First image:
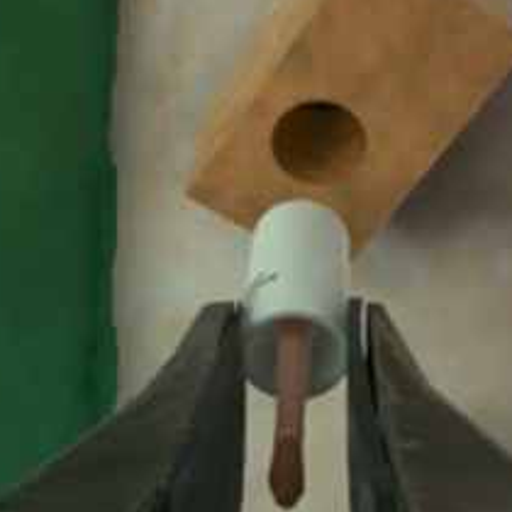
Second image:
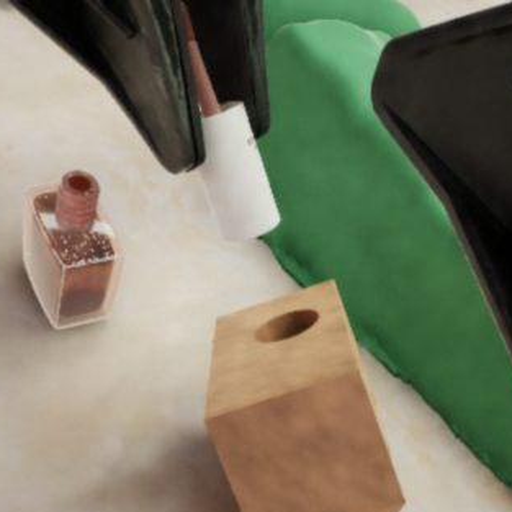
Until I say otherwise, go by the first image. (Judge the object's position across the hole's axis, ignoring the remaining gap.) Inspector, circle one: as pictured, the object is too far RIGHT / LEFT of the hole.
Left
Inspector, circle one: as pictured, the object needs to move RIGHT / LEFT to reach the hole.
Right
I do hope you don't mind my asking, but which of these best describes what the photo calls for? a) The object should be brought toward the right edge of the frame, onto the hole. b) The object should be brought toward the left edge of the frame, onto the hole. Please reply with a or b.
a
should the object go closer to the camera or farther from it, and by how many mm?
closer to the camera, 4.5 mm
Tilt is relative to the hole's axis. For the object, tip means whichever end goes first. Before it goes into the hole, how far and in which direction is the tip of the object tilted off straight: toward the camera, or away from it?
3° away from the camera
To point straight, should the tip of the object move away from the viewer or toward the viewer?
toward
